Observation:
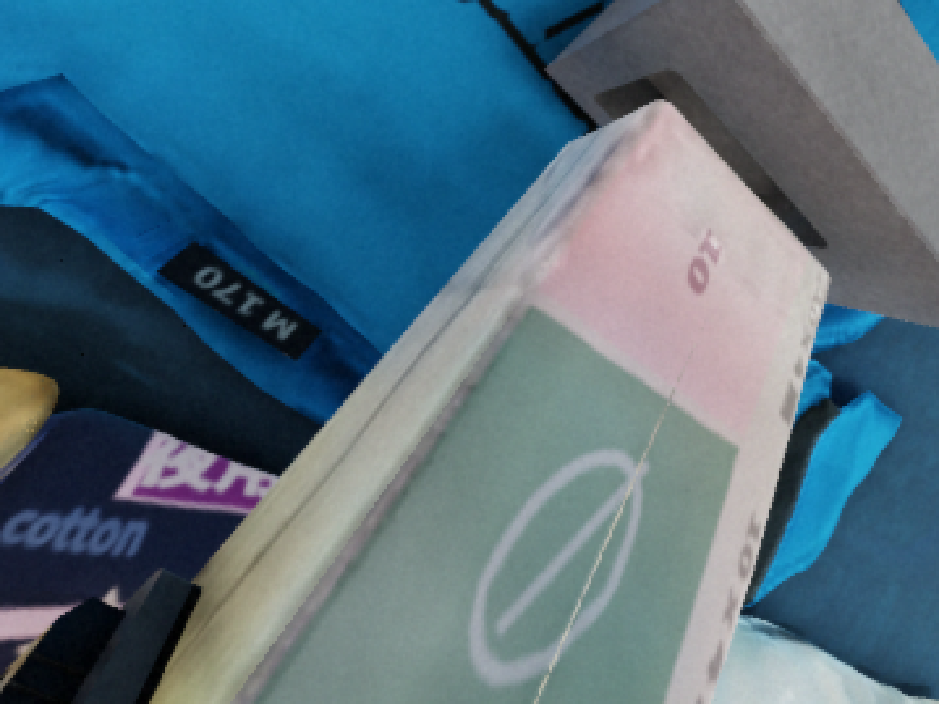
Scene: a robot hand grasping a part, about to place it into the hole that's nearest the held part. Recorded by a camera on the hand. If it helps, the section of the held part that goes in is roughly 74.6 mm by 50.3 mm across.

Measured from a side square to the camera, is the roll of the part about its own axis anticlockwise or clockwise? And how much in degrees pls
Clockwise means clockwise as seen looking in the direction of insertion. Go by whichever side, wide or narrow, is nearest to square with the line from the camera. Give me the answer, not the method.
clockwise, 30 deg
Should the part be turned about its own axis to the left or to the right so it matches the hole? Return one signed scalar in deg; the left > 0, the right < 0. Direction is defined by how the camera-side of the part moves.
-2
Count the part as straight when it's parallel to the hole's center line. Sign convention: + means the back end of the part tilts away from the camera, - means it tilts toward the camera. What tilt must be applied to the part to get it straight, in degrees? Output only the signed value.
+12
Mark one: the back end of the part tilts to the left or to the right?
right
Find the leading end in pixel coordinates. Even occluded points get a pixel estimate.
[698, 203]
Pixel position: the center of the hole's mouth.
[705, 168]
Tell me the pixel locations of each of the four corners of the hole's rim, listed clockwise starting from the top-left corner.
[590, 96], [672, 65], [833, 249], [727, 237]
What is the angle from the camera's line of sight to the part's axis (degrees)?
58 deg
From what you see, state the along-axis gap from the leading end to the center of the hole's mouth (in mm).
14 mm
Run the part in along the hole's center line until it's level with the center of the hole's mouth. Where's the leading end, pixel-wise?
[721, 169]
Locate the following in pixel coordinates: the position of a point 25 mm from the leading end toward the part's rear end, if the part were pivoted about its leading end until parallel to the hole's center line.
[650, 275]
